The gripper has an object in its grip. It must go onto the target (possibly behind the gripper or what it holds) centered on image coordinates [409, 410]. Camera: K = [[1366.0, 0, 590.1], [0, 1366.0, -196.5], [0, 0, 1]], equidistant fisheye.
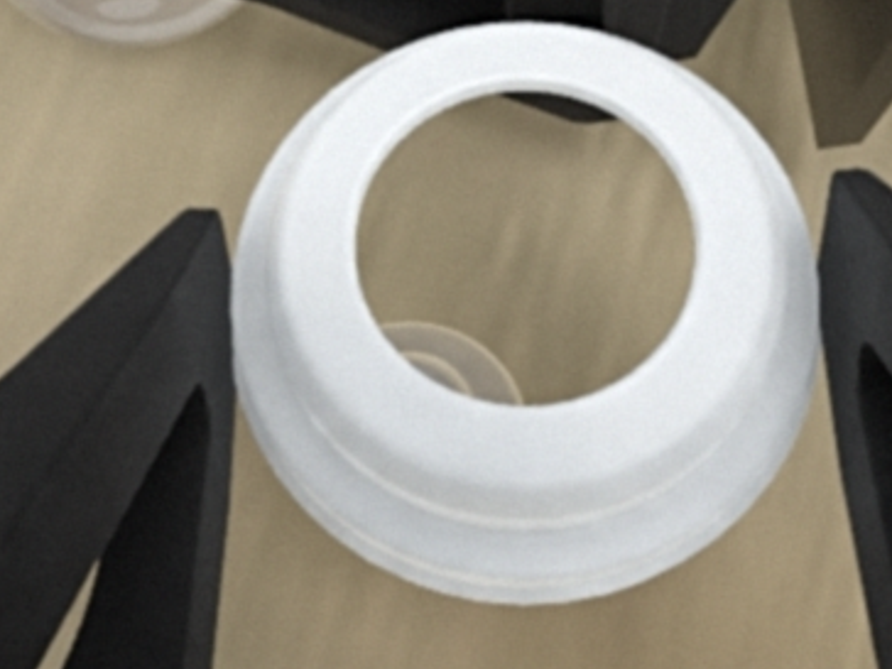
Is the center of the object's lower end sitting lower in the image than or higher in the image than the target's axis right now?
higher

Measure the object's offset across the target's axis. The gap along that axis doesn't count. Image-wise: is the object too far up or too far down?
Too far up

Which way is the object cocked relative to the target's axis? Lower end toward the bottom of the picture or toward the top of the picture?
down

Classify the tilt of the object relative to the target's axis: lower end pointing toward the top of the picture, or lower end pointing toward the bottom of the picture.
down

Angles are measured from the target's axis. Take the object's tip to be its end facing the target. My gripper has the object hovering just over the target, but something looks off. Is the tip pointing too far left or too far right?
Too far right.
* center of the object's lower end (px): (524,315)
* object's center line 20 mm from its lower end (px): (526,251)
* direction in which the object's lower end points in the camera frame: [-0.05, 0.58, 0.81]

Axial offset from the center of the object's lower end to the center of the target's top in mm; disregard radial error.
Hard to tell when looking along the axis: roughly 0 to 14 mm. A look from the side would settle it.
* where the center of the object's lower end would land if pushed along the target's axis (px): (518,329)
